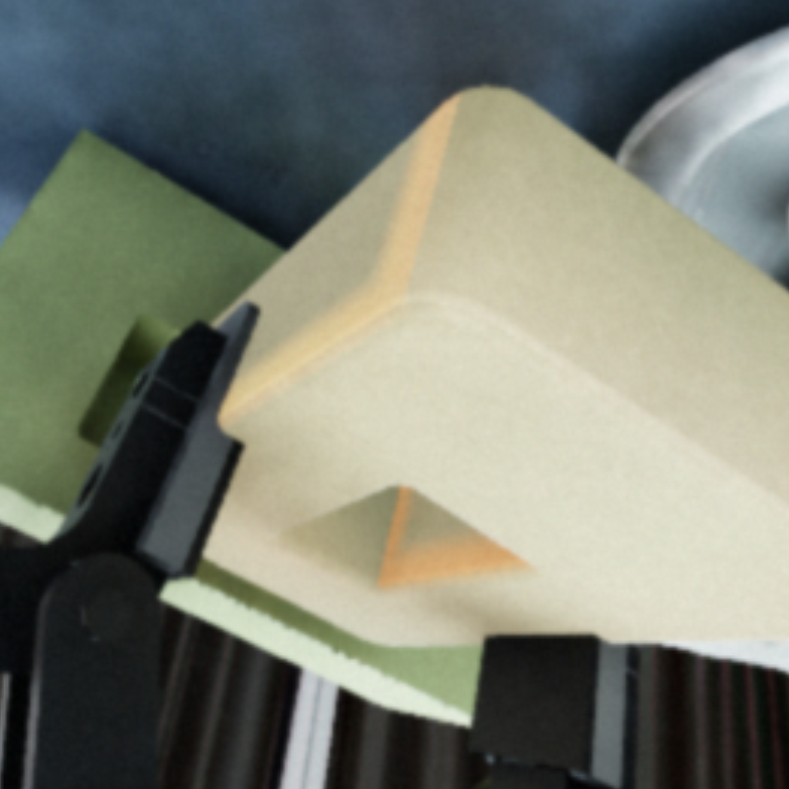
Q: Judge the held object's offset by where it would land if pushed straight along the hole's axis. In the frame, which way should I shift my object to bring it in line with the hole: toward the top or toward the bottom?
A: top
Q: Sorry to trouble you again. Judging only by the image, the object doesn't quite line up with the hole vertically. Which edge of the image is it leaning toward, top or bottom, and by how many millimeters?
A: Bottom, 14.2 mm
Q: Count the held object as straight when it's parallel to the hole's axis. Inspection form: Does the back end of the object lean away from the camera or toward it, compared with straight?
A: The back end leans 4° away from the camera.
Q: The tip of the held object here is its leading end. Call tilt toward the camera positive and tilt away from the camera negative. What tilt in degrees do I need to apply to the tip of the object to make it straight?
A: -4°
